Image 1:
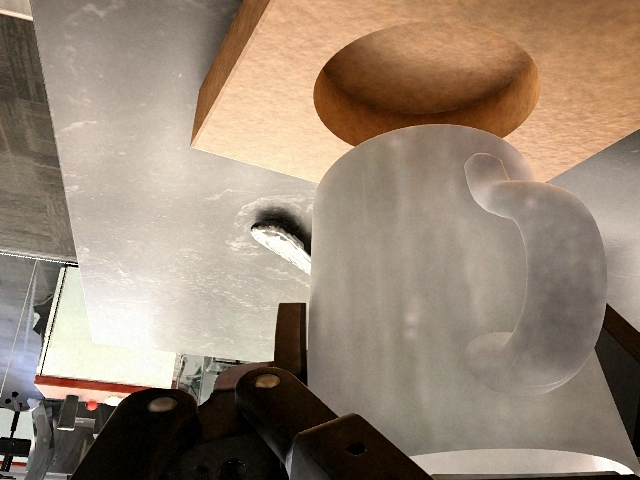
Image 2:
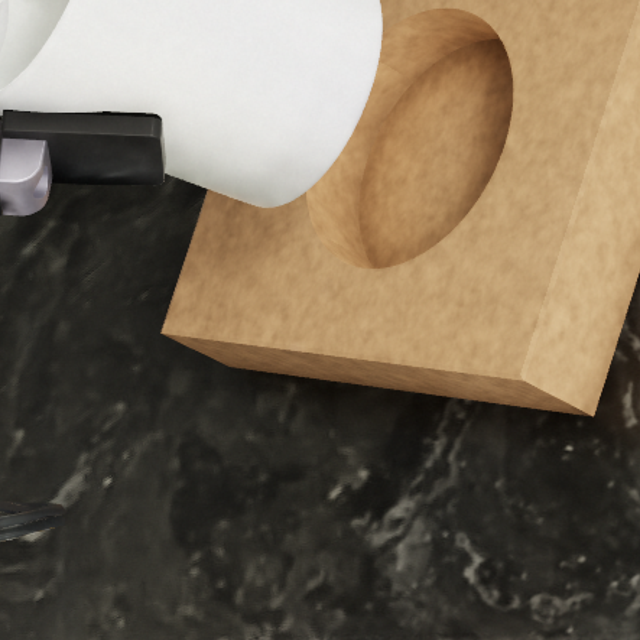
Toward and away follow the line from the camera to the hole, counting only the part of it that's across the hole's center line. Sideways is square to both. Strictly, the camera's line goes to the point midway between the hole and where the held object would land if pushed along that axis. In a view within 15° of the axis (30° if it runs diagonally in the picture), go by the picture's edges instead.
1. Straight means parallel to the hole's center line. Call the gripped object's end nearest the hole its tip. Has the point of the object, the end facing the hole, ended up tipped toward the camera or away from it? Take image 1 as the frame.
Away from it
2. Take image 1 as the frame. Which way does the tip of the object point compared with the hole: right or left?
Left
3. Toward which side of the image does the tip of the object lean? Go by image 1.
Left
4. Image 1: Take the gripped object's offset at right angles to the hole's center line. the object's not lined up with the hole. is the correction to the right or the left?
to the right
